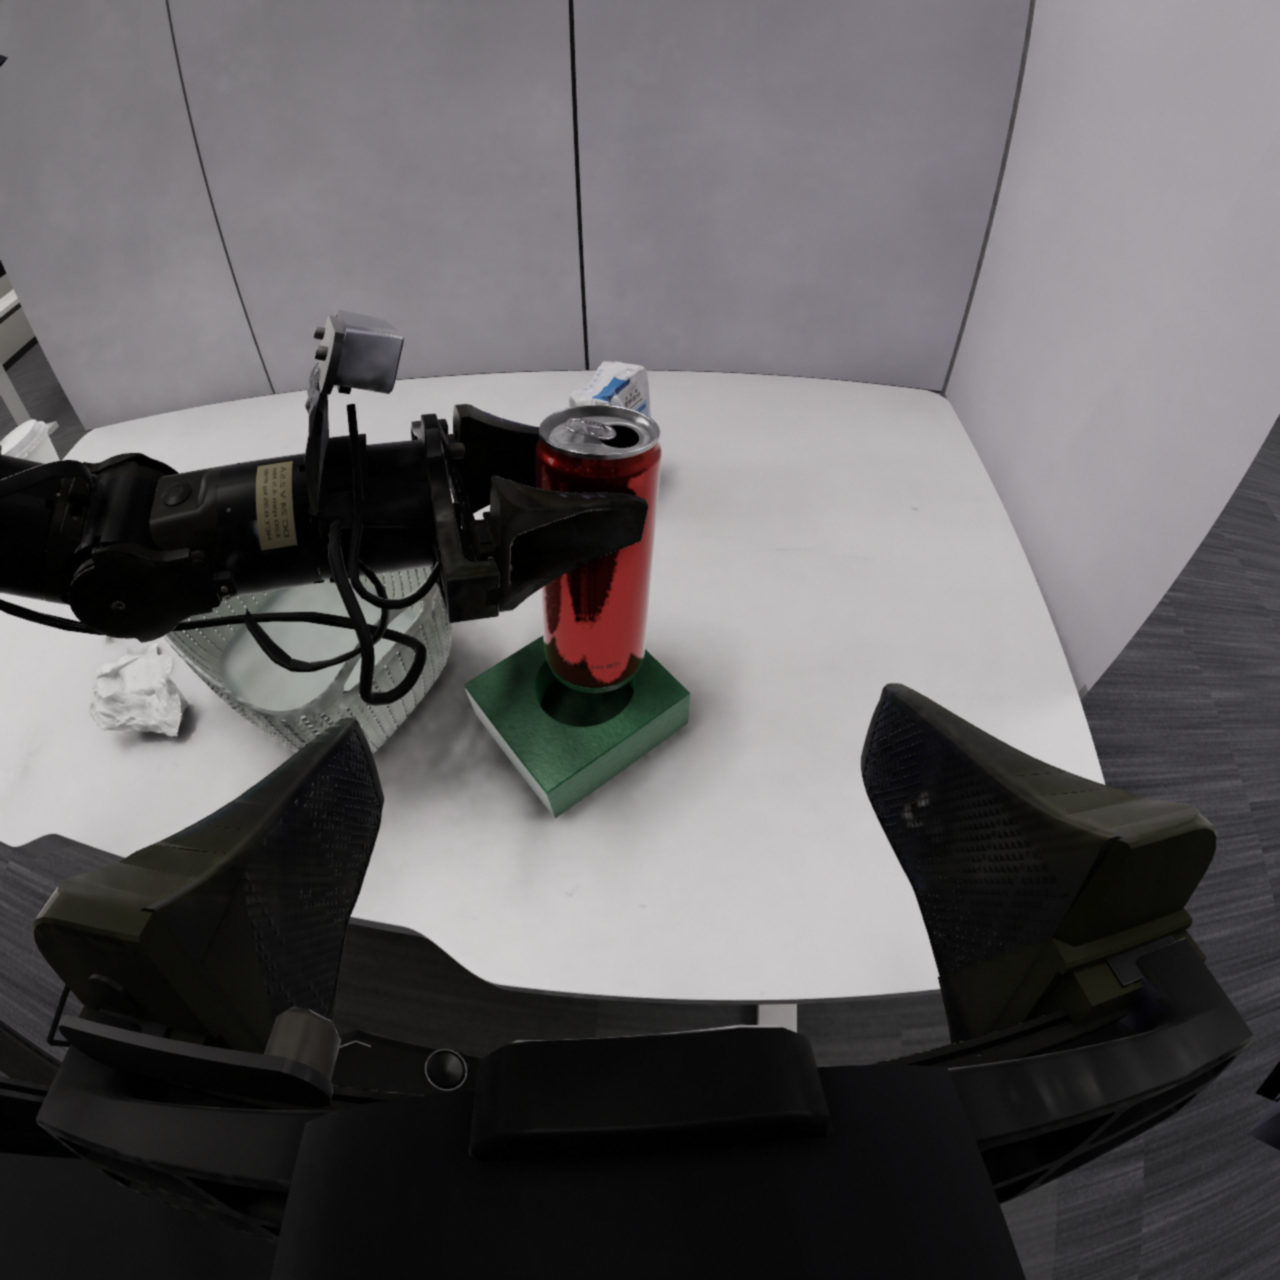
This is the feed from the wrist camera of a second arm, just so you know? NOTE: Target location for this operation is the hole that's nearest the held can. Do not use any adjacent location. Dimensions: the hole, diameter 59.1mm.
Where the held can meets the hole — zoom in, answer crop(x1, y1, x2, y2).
crop(340, 370, 780, 810)
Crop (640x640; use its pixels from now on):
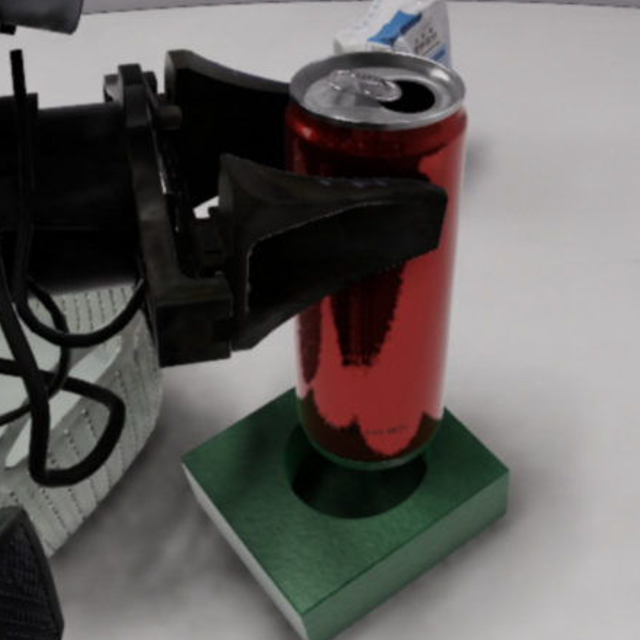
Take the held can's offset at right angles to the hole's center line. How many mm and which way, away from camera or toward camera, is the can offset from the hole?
10.6 mm away from the camera.
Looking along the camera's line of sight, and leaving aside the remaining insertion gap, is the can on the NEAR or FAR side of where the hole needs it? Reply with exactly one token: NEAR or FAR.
FAR
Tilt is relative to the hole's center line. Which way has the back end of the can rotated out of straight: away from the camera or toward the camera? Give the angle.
Away from the camera, 8°
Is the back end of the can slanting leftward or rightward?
It slants rightward.
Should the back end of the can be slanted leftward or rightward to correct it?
It should be slanted leftward.
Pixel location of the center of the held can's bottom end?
(370, 422)
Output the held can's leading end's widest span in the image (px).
131 px
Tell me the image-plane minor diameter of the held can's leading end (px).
93 px
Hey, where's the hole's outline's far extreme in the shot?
(347, 397)
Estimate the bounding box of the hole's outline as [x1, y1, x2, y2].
[283, 397, 428, 518]
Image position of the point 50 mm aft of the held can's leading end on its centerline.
(371, 326)
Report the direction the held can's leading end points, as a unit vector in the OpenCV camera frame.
[-0.06, 0.73, 0.68]
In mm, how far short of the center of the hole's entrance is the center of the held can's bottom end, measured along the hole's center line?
5.9 mm
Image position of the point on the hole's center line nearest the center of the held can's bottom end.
(354, 446)
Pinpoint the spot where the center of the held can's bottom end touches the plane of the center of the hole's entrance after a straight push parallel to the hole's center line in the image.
(371, 431)
